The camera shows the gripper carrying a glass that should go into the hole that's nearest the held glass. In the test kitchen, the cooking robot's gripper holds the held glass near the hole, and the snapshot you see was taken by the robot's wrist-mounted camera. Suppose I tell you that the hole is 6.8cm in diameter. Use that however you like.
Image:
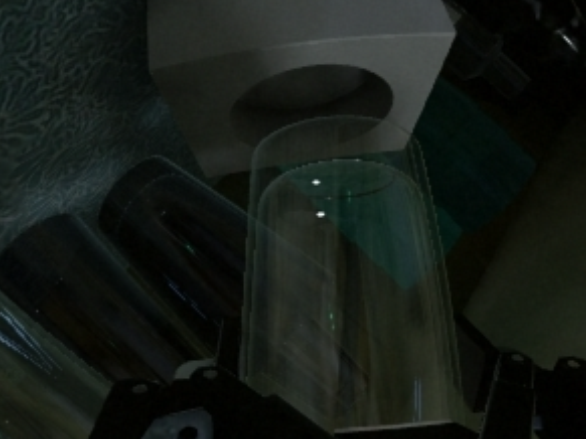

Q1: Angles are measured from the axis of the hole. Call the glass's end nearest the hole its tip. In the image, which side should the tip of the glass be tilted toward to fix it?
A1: Left
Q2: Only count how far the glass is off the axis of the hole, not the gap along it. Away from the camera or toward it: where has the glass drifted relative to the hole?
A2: Toward it
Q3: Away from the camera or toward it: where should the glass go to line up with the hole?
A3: Away from it
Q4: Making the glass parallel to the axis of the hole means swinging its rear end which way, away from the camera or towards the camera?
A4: towards
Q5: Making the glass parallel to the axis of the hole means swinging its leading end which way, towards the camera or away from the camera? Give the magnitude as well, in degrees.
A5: 1.5° away
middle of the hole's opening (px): [311, 114]
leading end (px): [335, 150]
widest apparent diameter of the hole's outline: 168 px
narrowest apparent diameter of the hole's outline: 84 px
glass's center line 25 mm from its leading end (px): [341, 212]
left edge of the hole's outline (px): [231, 132]
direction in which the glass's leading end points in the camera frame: [-0.04, -1.00, 0.07]
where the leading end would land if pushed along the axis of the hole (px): [325, 104]
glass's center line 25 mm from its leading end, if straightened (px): [348, 211]
